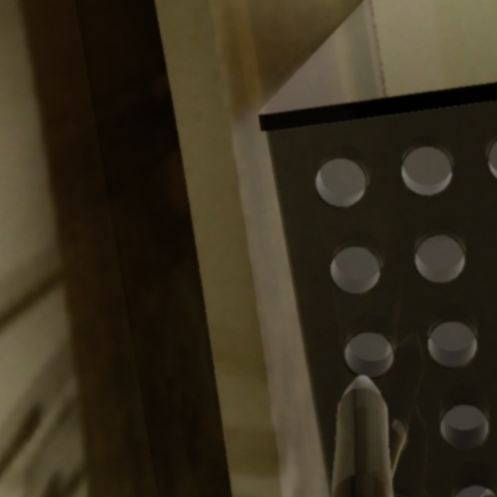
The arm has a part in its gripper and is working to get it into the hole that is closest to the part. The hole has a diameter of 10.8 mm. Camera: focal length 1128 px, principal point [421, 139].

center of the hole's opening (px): [369, 355]
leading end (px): [362, 381]
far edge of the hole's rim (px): [363, 377]
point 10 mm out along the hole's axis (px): [364, 373]
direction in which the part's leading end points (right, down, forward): [-0.05, -0.17, 0.98]
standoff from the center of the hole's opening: 8 mm
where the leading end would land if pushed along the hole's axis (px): [365, 367]
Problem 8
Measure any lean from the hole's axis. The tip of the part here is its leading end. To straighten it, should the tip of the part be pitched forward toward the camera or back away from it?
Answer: The tip should be pitched forward toward the camera.
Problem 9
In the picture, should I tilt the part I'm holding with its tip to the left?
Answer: No
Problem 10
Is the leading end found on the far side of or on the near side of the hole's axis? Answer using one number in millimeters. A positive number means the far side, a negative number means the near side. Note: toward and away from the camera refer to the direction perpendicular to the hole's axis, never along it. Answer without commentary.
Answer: 3
